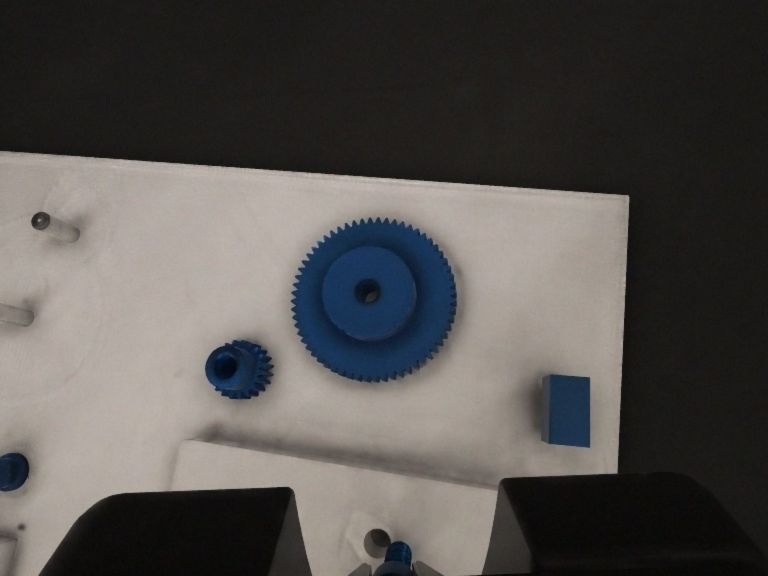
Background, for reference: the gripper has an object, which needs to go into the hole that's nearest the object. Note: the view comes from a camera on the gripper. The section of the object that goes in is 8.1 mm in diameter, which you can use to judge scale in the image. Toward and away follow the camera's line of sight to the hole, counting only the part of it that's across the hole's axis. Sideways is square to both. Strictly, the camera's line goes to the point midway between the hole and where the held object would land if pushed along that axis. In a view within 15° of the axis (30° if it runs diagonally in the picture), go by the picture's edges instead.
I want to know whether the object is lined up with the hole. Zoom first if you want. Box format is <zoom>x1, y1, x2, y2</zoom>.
<zoom>310, 446, 440, 576</zoom>
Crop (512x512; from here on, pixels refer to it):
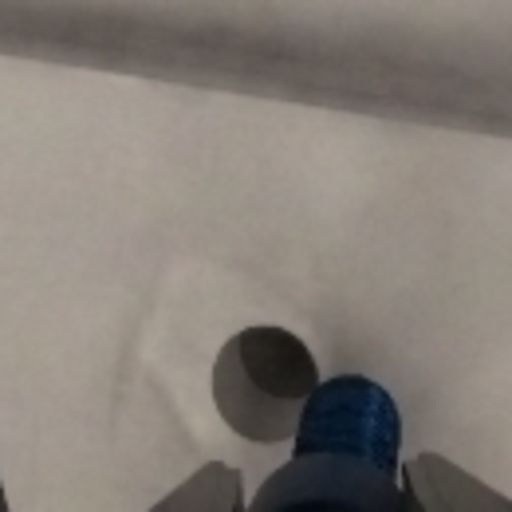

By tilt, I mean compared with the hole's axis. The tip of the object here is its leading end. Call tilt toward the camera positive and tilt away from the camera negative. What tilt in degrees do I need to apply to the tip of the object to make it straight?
-6°

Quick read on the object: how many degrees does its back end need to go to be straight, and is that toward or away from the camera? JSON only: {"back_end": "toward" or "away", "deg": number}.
{"back_end": "toward", "deg": 6}

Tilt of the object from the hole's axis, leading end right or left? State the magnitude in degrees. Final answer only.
6° left

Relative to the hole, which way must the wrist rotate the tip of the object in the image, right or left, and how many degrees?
Right, 6 degrees
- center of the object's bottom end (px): [350, 423]
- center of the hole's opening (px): [264, 383]
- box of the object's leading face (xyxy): [300, 371, 401, 476]
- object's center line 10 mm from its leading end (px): [341, 478]
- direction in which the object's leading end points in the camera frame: [0.10, 0.09, 0.99]
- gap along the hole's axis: 3.1 mm
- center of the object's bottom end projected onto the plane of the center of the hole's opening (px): [355, 413]
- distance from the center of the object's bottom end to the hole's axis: 7.8 mm
